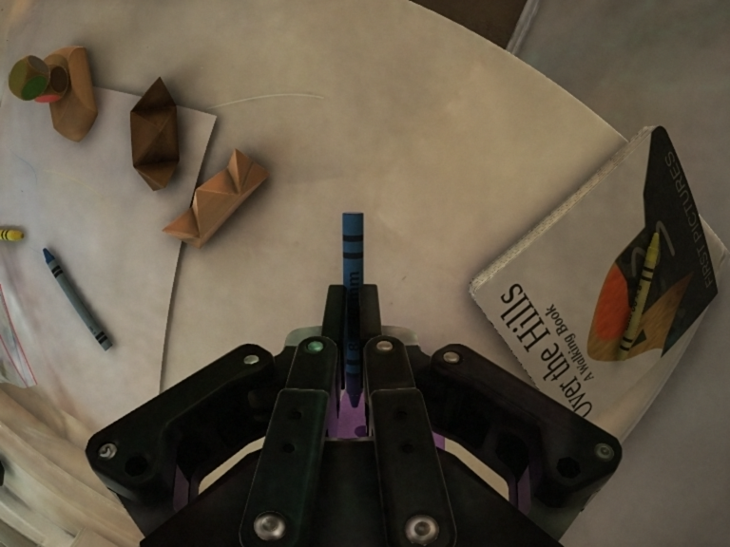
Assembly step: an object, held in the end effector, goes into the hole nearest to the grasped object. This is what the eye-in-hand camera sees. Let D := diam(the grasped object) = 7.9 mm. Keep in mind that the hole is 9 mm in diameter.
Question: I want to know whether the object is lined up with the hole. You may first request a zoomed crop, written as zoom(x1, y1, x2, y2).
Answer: zoom(290, 360, 400, 470)
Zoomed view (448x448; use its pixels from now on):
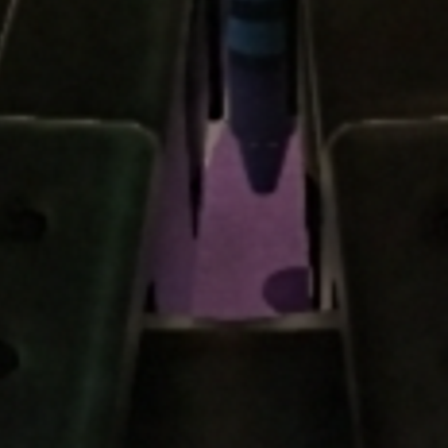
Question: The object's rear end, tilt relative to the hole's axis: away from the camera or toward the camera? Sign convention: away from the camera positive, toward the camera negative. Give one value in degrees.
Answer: 1
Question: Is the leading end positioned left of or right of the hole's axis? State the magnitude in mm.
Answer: left, 5.5 mm
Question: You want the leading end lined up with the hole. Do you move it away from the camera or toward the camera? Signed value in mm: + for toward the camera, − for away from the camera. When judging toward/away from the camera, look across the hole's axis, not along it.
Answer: 7.1
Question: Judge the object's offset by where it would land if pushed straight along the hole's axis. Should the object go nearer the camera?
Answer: Yes
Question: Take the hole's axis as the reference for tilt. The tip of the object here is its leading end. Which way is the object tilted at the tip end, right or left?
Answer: Right
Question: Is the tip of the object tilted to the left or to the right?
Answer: The tip is tilted to the right.
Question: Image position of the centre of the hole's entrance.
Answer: (302, 292)
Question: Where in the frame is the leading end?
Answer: (263, 192)
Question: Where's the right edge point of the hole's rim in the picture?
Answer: (343, 296)
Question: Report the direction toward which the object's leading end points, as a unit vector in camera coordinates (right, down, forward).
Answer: [0.00, 0.97, 0.26]
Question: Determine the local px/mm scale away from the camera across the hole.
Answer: 5.8
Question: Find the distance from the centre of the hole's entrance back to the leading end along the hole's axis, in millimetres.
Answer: 8.3 mm
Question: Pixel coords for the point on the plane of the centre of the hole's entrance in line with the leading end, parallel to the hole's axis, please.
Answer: (258, 248)
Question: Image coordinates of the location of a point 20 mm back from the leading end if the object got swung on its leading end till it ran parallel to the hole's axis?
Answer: (278, 42)
